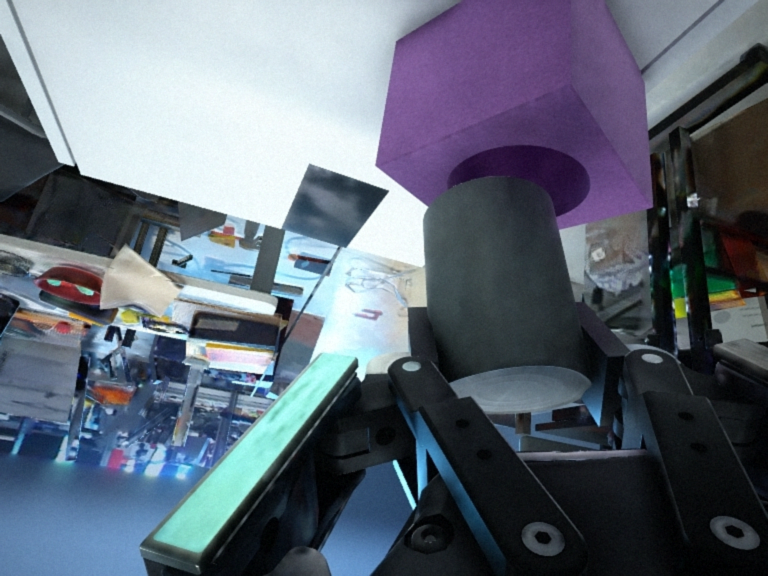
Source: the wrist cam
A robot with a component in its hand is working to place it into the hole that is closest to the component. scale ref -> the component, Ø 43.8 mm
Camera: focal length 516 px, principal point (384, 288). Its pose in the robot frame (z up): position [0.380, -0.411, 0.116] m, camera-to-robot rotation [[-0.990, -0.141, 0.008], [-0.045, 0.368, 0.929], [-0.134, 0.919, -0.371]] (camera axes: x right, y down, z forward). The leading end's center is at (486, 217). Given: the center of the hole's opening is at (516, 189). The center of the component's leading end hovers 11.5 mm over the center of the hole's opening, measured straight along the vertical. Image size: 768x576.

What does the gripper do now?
Tilt the component's rear end 10 degrees left and 6 degrees away from the camera, pivoting on its leading end. Shift the component 9.5 mm right. Then slide it straight in.
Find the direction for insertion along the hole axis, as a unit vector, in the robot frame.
[0.00, 0.00, -1.00]
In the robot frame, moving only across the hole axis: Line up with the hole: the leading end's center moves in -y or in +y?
-y
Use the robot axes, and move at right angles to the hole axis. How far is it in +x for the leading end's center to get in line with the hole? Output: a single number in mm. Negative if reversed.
-9.1
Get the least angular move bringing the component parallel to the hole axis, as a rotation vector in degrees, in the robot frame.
[-8, 8, 0]
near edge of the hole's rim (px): (520, 144)
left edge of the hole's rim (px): (447, 187)
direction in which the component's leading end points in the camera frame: [-0.02, -0.87, 0.50]
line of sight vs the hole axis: 56 degrees
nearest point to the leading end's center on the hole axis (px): (515, 217)
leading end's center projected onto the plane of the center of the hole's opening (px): (488, 189)
